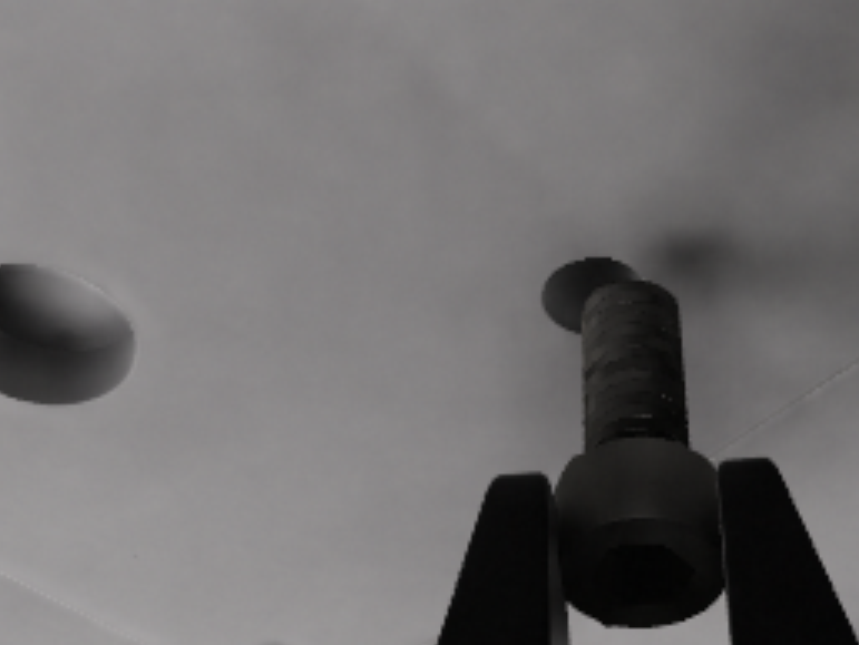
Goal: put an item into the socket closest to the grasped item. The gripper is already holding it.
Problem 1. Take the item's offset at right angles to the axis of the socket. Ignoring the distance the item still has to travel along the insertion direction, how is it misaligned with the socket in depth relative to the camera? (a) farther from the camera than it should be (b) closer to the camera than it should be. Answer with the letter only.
b
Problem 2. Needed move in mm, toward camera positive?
-3.3 mm
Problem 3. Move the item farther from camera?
Yes
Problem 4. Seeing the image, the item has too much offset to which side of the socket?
The right
